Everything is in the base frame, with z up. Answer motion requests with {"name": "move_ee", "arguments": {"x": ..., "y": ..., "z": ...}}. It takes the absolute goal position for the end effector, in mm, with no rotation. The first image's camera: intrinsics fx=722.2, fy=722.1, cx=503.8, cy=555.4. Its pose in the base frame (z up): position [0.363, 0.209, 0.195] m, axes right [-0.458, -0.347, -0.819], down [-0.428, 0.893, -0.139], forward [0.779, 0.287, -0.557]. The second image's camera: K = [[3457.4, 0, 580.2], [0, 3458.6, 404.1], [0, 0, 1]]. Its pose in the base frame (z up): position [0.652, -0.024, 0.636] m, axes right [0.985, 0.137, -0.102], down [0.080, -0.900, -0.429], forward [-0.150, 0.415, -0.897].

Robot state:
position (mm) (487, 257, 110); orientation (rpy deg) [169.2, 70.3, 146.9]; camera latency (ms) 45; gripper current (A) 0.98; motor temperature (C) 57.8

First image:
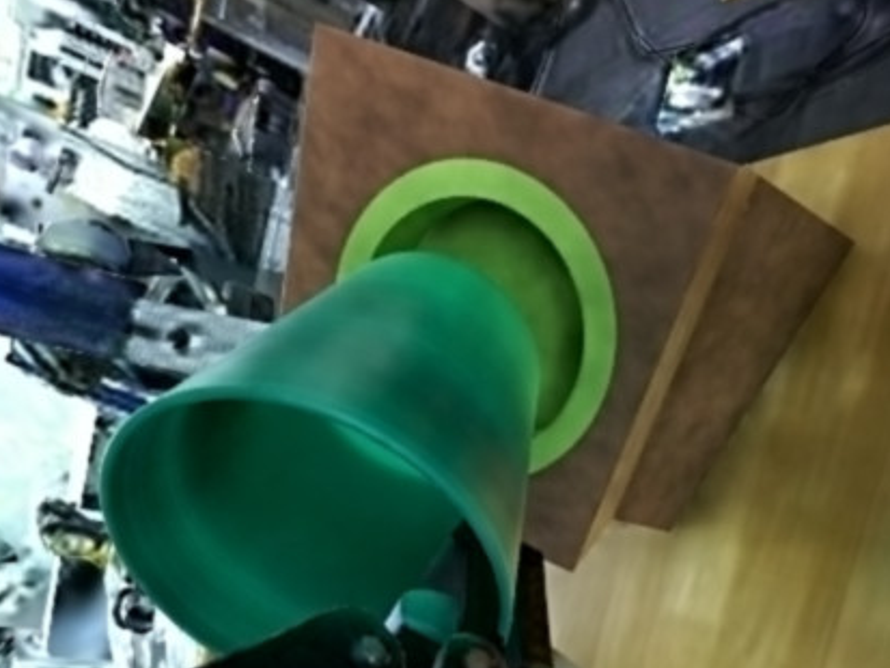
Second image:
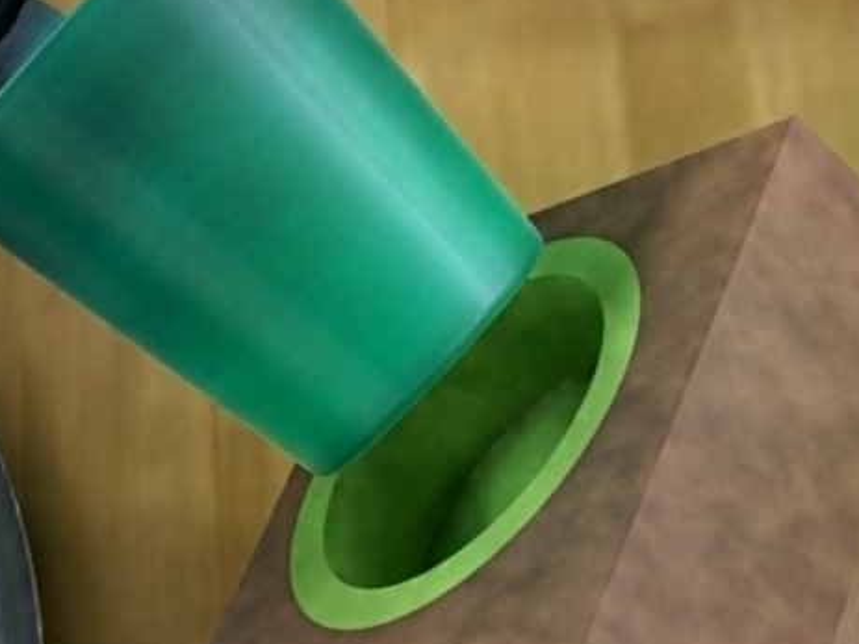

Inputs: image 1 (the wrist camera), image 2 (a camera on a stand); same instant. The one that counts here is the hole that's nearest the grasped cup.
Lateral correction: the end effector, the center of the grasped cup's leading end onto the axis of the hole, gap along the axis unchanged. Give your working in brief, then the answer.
Now at (487, 257, 110)
Move by (-3, -6, 0)
x: 487 - 3 = 484
y: 257 - 6 = 251
z: 110 + 0 = 110
Answer: {"name": "move_ee", "arguments": {"x": 484, "y": 251, "z": 110}}
